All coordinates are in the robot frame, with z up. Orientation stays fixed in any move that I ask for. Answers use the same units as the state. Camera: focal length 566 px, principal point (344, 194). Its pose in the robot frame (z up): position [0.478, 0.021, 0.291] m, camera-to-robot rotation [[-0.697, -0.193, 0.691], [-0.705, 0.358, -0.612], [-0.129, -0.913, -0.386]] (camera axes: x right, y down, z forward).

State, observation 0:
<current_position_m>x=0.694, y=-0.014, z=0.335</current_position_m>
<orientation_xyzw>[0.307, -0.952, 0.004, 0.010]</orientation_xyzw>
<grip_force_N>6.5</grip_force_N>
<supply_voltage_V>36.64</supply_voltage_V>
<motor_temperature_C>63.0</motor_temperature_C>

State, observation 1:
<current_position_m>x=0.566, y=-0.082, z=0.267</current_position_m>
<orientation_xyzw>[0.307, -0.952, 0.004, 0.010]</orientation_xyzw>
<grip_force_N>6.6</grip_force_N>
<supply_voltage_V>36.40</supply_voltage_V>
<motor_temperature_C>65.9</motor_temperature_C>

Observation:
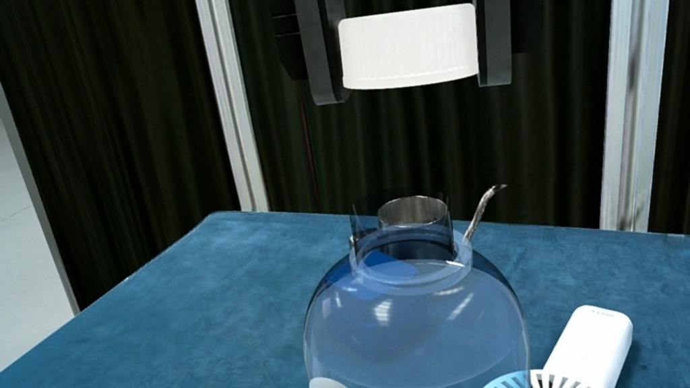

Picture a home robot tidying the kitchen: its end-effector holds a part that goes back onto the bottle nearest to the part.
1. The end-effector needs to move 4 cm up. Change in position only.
x=0.000, y=0.000, z=0.040

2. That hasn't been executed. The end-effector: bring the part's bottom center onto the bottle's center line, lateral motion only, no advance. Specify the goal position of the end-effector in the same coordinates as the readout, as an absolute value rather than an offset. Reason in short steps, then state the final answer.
Now at x=0.566, y=-0.082, z=0.267
Move by x=0.000, y=0.006, z=0.000
x: 0.566 + 0.000 = 0.566
y: -0.082 + 0.006 = -0.076
z: 0.267 + 0.000 = 0.267
So: x=0.566, y=-0.076, z=0.267

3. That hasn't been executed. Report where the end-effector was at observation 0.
x=0.694, y=-0.014, z=0.335
